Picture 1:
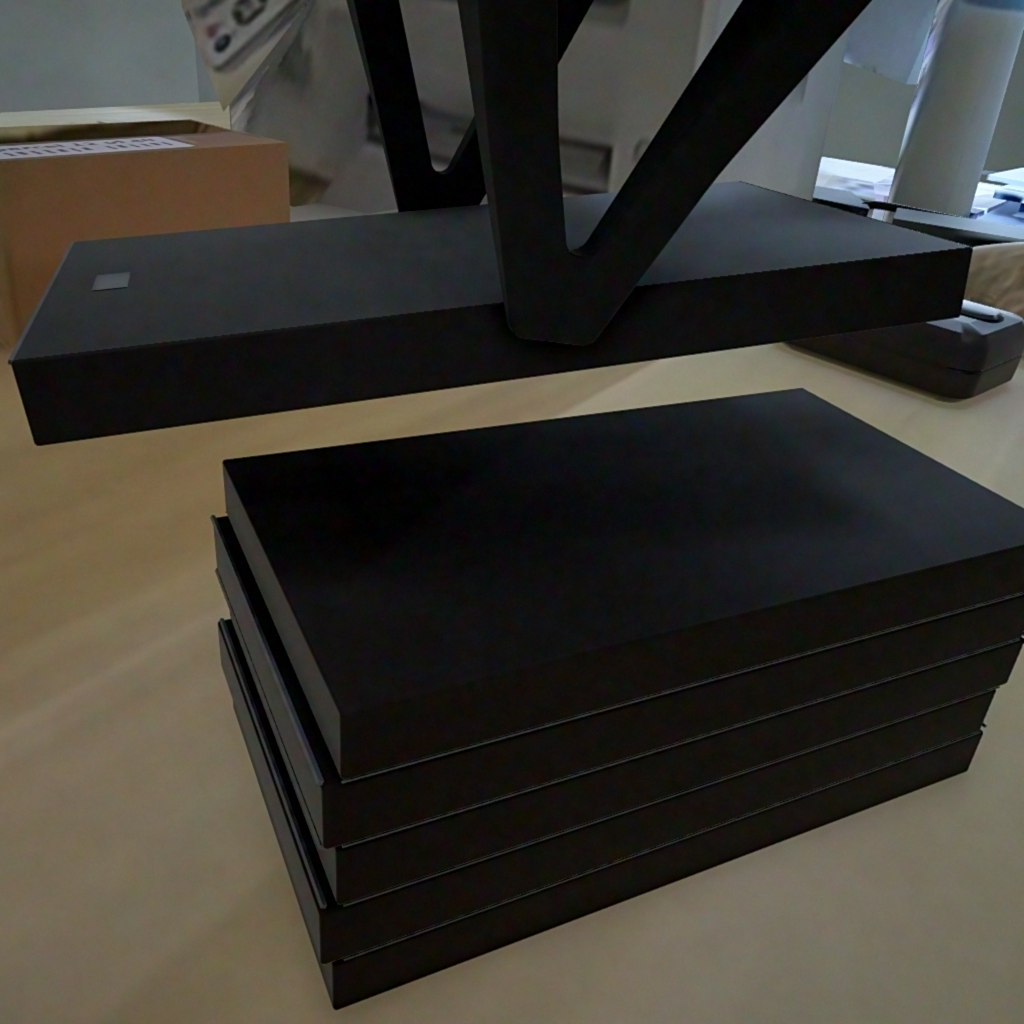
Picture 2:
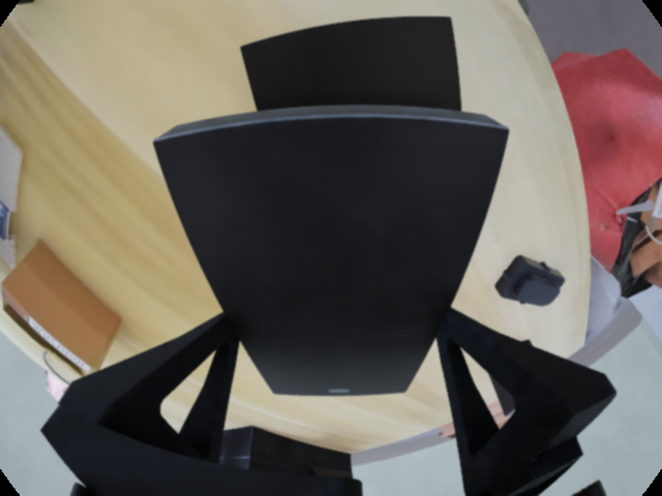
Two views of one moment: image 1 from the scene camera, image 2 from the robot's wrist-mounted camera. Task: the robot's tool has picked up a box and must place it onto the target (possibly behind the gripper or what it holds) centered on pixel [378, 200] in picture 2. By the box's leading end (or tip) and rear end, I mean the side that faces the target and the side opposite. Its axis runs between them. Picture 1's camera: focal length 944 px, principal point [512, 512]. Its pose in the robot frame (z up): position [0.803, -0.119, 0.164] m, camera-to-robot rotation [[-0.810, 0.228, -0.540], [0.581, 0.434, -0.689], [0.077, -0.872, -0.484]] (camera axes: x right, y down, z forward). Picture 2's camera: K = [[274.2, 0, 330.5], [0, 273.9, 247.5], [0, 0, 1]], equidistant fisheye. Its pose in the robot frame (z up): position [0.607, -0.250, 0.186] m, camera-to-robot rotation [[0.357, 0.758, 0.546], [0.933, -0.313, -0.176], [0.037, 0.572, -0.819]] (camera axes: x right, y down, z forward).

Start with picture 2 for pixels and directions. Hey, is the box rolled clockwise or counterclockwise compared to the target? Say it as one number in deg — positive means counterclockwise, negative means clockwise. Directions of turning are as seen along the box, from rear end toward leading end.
-8.9

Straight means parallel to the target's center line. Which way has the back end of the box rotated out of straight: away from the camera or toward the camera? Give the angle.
Away from the camera, 5.2°

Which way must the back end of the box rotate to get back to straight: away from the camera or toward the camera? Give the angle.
Toward the camera, 5.2°

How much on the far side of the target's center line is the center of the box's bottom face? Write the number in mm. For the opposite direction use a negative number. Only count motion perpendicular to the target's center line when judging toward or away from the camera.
27.9

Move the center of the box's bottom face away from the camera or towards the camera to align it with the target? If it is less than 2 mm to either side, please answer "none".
towards
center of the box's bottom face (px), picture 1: [486, 309]
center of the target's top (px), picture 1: [647, 496]
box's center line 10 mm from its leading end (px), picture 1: [483, 261]
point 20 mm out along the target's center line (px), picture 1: [662, 411]
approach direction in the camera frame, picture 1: [-0.08, 0.87, 0.48]
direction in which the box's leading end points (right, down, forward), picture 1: [0.04, 0.88, 0.47]
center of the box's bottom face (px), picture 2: [336, 307]
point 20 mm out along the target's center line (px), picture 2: [387, 221]
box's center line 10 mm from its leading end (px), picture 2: [336, 326]
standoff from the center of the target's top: 35.0 mm
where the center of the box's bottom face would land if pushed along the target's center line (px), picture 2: [333, 258]
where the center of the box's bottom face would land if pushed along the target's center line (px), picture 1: [476, 459]

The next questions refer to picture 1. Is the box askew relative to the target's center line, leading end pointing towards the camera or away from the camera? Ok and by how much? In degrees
towards, 0.5°
